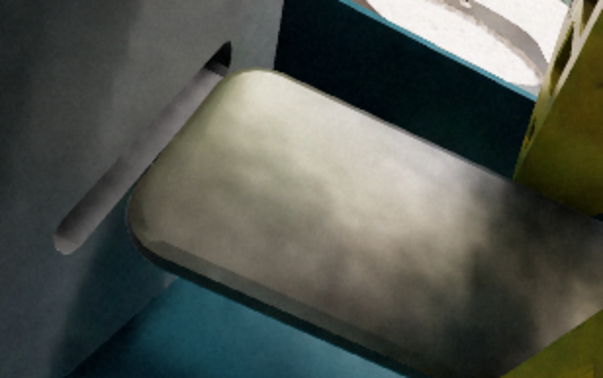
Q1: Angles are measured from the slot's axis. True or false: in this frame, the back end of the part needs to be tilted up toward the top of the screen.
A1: False
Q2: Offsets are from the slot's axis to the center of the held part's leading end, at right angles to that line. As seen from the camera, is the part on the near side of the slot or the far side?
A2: far
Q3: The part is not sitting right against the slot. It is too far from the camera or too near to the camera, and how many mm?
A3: Too far from the camera, by 4 mm.
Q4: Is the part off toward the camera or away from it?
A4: away
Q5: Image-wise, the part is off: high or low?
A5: High
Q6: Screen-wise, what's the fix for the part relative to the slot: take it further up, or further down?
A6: Take it further down on the screen.
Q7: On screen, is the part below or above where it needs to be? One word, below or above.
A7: above
